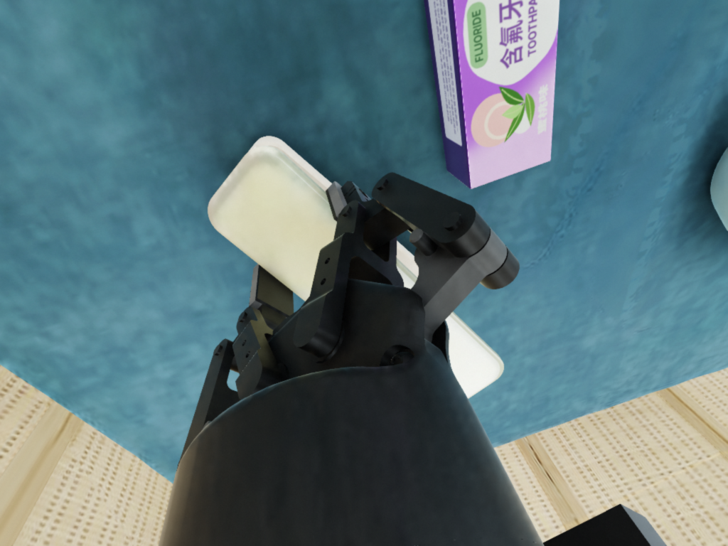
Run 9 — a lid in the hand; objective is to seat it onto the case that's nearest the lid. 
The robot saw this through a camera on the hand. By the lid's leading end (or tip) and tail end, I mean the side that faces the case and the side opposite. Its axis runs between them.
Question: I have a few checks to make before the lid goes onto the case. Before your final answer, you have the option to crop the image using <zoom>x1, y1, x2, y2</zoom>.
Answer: <zoom>160, 40, 580, 460</zoom>
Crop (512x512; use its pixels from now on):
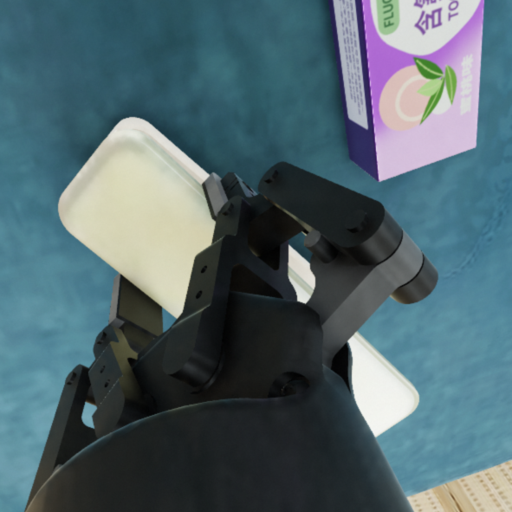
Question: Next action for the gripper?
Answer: Swing the lid's tail end 7 deg to the right and 12 deg away from the viewer, pivoting on its leading end. Move the lid 4.5 mm away from the viewer. Then push it straight on.
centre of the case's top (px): (242, 264)
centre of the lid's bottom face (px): (259, 313)
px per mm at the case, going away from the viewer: 1.4
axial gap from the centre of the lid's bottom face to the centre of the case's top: 52.9 mm
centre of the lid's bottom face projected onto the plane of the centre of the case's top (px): (239, 258)
